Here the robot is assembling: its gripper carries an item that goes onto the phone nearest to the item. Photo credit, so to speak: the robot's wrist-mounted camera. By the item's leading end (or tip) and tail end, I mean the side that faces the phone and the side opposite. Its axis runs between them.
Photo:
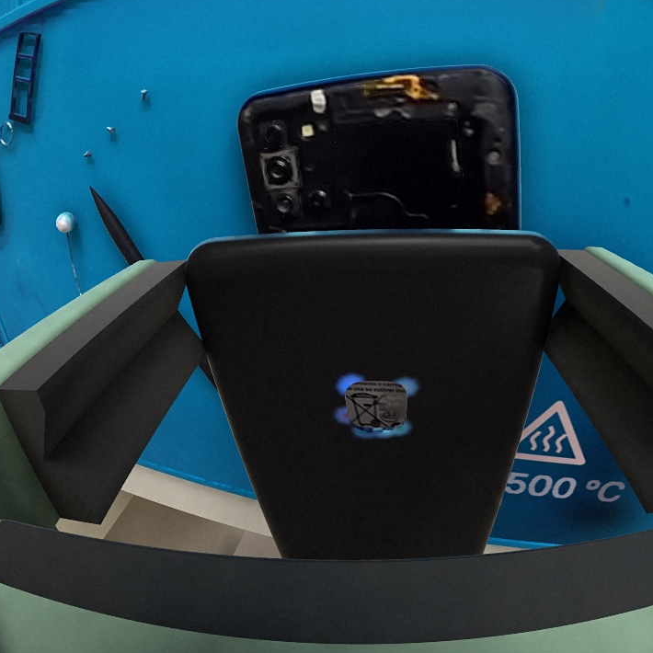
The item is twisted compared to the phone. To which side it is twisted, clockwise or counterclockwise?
Clockwise

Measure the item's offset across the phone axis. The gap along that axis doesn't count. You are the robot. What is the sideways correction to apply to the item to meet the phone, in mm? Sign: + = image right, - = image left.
-9 mm

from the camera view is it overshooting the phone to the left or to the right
to the right

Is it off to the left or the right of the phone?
right

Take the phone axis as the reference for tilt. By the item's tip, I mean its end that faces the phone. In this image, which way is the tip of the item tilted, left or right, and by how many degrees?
Left, 13 degrees

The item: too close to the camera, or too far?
Too far

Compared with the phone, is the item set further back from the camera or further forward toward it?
Further back
